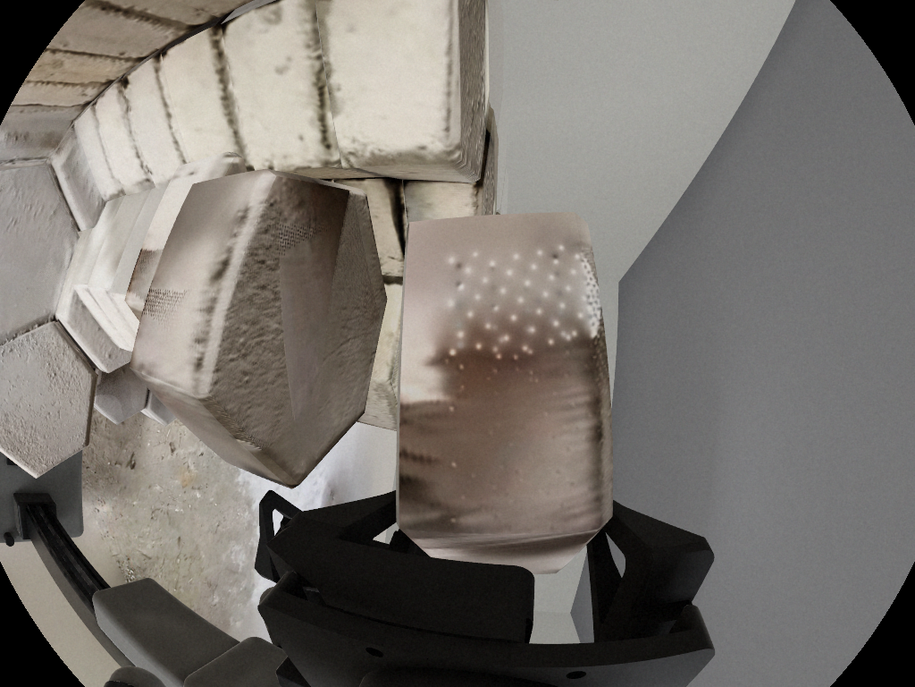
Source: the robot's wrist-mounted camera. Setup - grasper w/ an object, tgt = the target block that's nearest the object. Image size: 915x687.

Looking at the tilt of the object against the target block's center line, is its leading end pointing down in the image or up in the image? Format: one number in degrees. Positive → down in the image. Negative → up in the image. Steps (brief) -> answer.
Leading end at x=447, y=395
50 mm back along its center line: x=528, y=393
If it were straight, that would be at x=528, y=406
The difference has a component of 13.5 px up in the image
At about 1.65 px/mm, that's 13.5 / 1.65 = 8.2 mm
Its rear end leans asin(8.2 / 50) = 9° that way, so its leading end points down in the image
=> 9

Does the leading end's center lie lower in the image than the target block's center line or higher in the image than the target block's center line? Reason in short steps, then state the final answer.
Leading end at x=447, y=395, target block at x=328, y=327
Gap along the axis ≈ 87.3 mm
Pushed straight on, it lands at x=323, y=373
Its miss has a component of 46.3 px down in the image
Scale that way ≈ 1.47 px/mm
Offset = 46.3 / 1.47 = 31.5 mm
=> Lower
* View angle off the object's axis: 80 degrees
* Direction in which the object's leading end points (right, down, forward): [-0.99, 0.04, 0.14]
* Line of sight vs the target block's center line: 60 degrees
